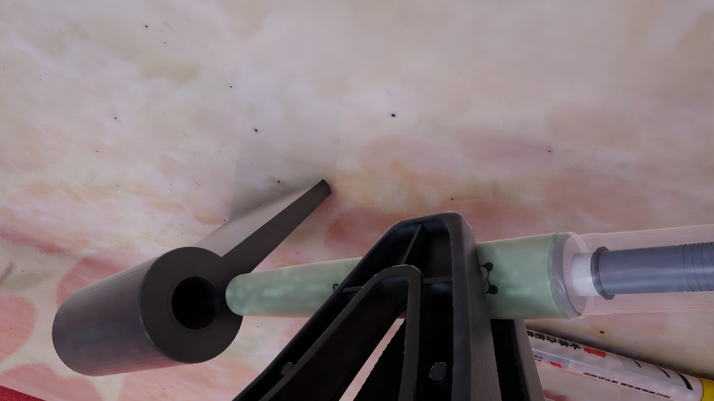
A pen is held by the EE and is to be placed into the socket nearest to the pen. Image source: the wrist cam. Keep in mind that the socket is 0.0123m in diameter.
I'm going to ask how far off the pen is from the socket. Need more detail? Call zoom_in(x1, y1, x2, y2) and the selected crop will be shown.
zoom_in(150, 171, 380, 401)
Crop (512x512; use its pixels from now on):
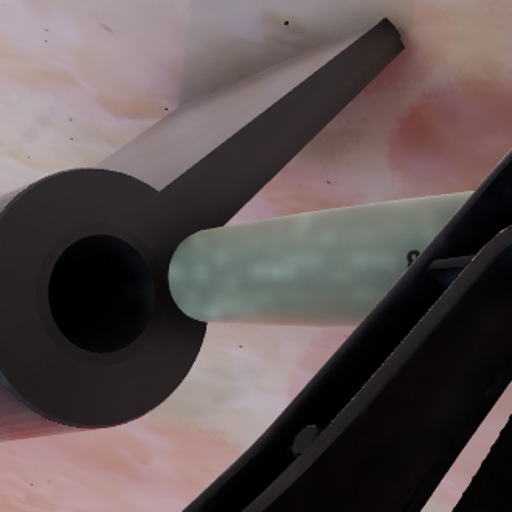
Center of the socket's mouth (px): (103, 293)
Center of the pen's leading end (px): (200, 275)
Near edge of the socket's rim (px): (49, 307)
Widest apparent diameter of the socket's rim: 118 px
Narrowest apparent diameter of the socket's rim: 106 px
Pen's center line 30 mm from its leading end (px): (386, 264)
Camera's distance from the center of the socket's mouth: 12.8 cm
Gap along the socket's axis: 4.0 mm
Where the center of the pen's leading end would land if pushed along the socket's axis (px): (180, 281)
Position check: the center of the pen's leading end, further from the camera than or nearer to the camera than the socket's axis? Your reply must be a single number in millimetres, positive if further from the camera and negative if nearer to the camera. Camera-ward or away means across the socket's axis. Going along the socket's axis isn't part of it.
+9.5
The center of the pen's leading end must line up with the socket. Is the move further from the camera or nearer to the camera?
Nearer
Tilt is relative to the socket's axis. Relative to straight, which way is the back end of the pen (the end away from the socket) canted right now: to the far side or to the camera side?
Camera side
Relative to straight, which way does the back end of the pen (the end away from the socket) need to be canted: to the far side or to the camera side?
Far side
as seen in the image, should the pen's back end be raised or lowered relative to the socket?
it should be raised.
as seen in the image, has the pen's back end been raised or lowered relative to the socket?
it's been lowered.
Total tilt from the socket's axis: 6.9 degrees
